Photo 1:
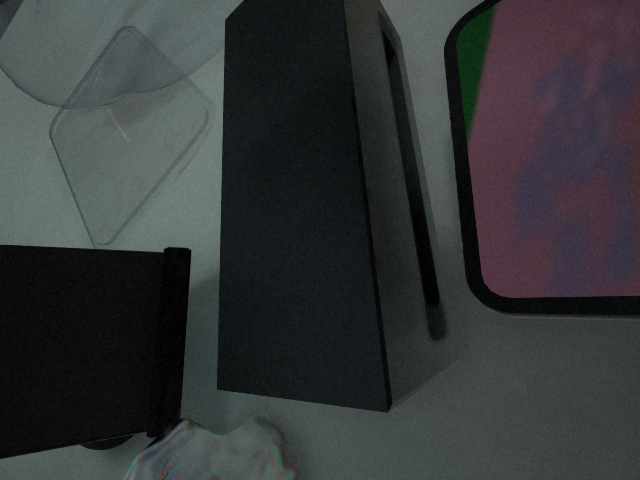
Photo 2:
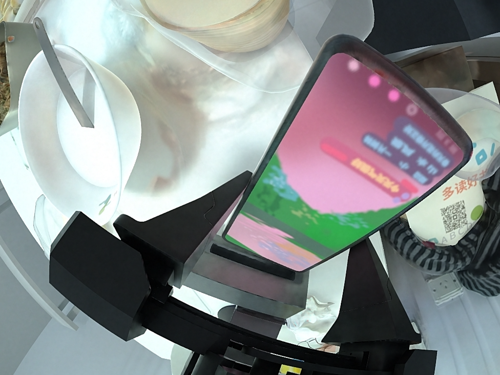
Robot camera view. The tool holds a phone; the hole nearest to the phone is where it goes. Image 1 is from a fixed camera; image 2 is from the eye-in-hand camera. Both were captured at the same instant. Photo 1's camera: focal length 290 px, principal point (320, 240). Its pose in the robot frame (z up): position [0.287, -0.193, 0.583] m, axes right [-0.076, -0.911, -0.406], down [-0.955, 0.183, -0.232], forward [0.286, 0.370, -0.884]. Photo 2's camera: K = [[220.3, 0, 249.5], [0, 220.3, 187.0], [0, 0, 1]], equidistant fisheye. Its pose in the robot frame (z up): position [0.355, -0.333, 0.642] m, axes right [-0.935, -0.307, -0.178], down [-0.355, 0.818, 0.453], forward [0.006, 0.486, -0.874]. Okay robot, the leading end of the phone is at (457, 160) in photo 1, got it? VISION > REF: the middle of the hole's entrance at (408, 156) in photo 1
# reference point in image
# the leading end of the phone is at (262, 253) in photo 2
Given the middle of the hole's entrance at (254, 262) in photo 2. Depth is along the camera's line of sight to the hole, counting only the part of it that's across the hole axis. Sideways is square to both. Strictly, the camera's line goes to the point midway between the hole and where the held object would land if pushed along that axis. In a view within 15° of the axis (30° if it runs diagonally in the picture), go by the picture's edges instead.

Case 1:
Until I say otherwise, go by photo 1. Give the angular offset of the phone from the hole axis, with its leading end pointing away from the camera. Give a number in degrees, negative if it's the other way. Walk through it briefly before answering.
Leading end at (457, 160)
20 mm back along its center line: (554, 128)
If it were straight, that would be at (553, 127)
The difference has a component of 2.3 px towards the camera
At about 0.71 px/mm, that's 2.3 / 0.71 = 3.2 mm
Its back end leans asin(3.2 / 20) = 9° that way, so its leading end points away from the camera
=> +9
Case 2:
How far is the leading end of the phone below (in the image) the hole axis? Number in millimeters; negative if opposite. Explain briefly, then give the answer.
Leading end at (457, 160), hole at (408, 156)
Gap along the axis ≈ 10.7 mm
Pushed straight in, it lands at (417, 174)
Its miss has a component of 20.1 px down in the image
Scale that way ≈ 3.64 px/mm
Offset = 20.1 / 3.64 = 5.5 mm
=> +5.5
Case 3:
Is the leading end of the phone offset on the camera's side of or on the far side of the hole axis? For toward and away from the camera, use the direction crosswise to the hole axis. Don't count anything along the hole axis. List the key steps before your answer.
Photo 1: leading end at (457, 160), hole at (408, 156)
Photo 2: leading end at (262, 253), hole at (254, 262)
Let g be the gap along the axis, d the offset away from photo 1's camera, and s the offset downward in photo 1
s ≈ 5.5 mm
In photo 1 it looks 11.1 mm out along the axis: 0.97 g + 0.24 d - 0.01 s = 11.1
In photo 2 it looks 1.6 mm across the axis (right is positive): -0.71 d + 0.7 s = 1.6
Solving: g = 10.7 mm, d = 3.2 mm
=> Far side
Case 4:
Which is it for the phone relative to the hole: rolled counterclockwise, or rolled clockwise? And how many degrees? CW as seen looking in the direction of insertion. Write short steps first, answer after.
Across its leading end, its midline runs from (446, 50) to (471, 298)
Matched to the hole, that would run from (444, 47) to (474, 298)
So it's rolled about 3° clockwise
=> Clockwise, 3 degrees
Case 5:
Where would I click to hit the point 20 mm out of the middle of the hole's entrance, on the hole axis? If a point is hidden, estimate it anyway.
(492, 123)
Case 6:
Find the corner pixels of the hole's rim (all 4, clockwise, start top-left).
(381, 27), (396, 52), (440, 307), (426, 307)
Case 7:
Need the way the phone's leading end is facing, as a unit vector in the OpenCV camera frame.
[-0.71, 0.16, 0.69]
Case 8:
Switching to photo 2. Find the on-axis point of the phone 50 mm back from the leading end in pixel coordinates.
(289, 229)
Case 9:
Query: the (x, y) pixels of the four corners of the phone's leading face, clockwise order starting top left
(227, 231), (299, 263), (296, 273), (223, 240)
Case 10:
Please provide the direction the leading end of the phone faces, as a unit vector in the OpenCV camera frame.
[-0.32, 0.56, 0.77]
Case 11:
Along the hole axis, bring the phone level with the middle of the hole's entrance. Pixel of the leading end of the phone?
(259, 258)
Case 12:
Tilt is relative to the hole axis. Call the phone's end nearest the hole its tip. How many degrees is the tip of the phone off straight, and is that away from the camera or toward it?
6°, away from the camera
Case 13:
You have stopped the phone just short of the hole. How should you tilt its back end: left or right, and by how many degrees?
Left, 7°
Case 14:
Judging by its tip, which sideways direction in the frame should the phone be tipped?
Right
